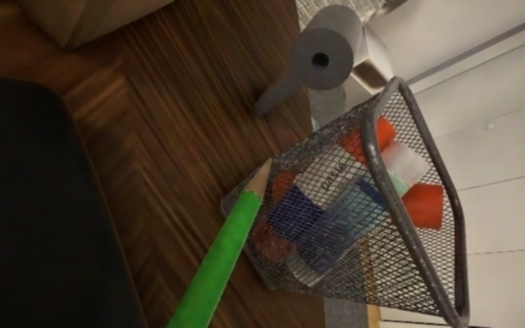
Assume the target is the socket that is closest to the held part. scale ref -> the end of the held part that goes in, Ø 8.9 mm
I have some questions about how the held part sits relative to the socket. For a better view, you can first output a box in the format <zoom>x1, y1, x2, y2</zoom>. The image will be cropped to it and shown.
<zoom>150, 20, 410, 280</zoom>
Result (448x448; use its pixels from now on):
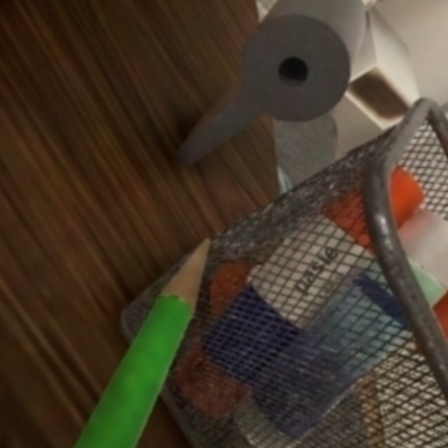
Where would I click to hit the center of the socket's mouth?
(293, 72)
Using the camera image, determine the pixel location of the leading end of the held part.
(207, 240)
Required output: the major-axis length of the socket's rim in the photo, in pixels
30
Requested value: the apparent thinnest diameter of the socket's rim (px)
30
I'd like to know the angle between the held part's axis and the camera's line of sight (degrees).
42
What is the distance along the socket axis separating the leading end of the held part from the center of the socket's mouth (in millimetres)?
95.7
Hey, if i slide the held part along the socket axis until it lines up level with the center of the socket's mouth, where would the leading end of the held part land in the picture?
(288, 83)
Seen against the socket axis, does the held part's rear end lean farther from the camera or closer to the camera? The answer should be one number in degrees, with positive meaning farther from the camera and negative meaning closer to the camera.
-4
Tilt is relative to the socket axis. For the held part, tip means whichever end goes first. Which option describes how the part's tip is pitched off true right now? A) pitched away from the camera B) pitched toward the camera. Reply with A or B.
A
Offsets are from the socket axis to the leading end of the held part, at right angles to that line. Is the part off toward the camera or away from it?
away
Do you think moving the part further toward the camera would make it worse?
No
